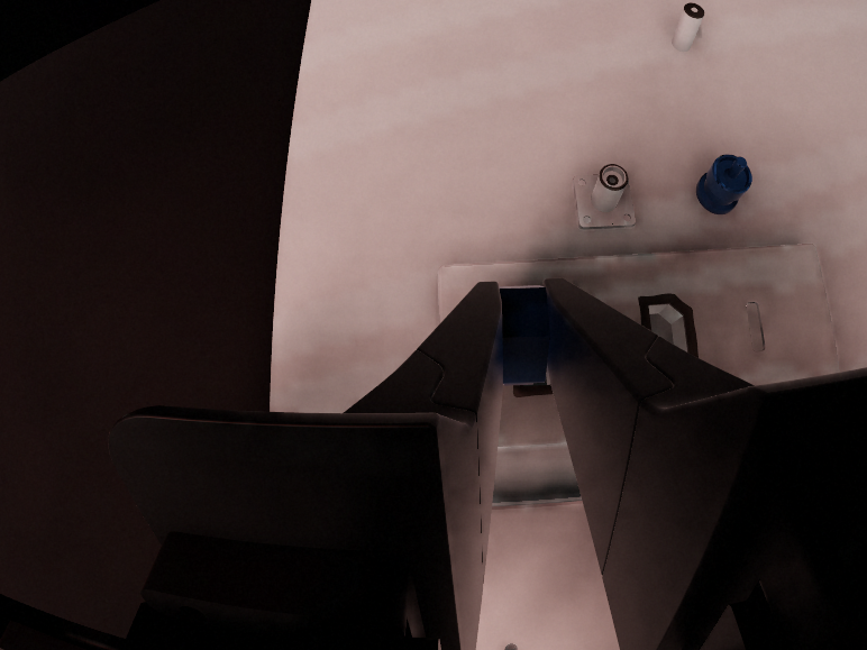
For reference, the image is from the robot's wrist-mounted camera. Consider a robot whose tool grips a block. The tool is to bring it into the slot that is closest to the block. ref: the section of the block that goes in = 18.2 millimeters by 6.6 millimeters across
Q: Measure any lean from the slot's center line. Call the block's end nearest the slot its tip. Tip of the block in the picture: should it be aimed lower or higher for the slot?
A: higher
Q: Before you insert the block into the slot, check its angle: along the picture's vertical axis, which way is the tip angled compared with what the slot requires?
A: Down
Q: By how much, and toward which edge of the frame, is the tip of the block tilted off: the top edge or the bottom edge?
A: 4° toward the bottom edge
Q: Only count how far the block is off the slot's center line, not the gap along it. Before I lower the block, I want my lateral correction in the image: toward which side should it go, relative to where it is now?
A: The right.
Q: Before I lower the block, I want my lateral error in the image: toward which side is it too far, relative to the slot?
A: The left.
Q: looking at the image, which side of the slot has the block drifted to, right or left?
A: left
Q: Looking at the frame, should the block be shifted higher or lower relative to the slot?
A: Higher
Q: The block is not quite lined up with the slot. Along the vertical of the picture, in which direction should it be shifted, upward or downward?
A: Upward
